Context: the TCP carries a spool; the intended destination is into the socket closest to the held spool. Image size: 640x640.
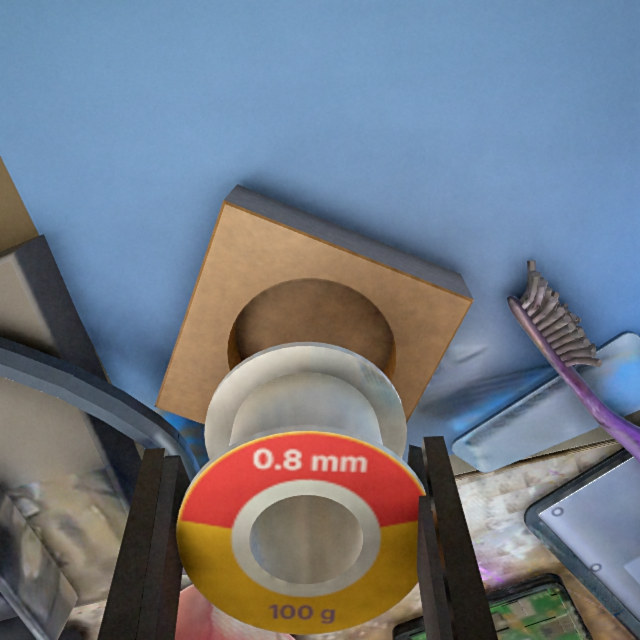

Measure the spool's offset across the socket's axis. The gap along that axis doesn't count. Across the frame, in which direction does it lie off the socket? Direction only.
right
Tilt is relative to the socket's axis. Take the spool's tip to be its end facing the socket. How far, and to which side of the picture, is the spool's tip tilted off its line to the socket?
4° to the left
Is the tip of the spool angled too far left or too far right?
Too far left
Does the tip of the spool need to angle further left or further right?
Further right
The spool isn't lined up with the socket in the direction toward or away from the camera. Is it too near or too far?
Too far
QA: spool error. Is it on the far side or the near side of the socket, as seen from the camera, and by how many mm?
Far side, 3.4 mm
